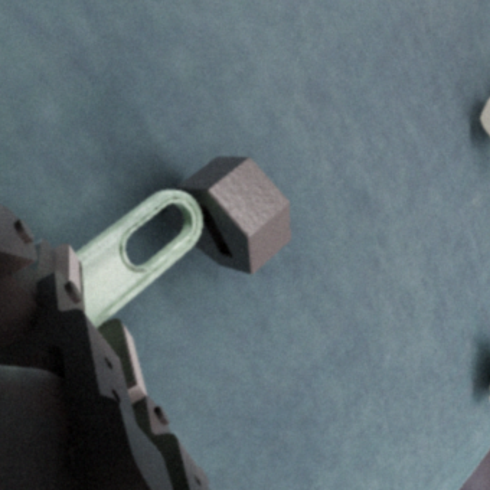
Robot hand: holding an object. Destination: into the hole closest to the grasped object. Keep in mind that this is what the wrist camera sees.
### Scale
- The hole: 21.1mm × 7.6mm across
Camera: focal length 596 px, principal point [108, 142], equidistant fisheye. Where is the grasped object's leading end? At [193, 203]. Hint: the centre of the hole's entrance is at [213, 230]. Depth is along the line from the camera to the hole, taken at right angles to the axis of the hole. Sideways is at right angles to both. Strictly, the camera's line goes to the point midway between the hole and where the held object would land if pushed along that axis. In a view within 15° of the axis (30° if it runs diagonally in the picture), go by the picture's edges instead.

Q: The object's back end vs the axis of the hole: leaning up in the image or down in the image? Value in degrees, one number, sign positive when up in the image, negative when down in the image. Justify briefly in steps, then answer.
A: Leading end at [193, 203]
30 mm back along its center line: [123, 260]
If it were straight, that would be at [121, 259]
The difference has a component of 2.5 px down in the image
At about 3.29 px/mm, that's 2.5 / 3.29 = 0.8 mm
Its back end leans asin(0.8 / 30) = 2° that way, so its leading end points up in the image
=> -2
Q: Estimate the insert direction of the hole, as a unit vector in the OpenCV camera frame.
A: [0.78, -0.53, 0.34]
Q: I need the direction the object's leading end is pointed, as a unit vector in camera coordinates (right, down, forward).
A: [0.76, -0.54, 0.36]
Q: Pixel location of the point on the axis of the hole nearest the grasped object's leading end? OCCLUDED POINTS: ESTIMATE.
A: [210, 233]
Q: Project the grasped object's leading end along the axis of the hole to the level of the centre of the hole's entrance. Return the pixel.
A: [197, 200]
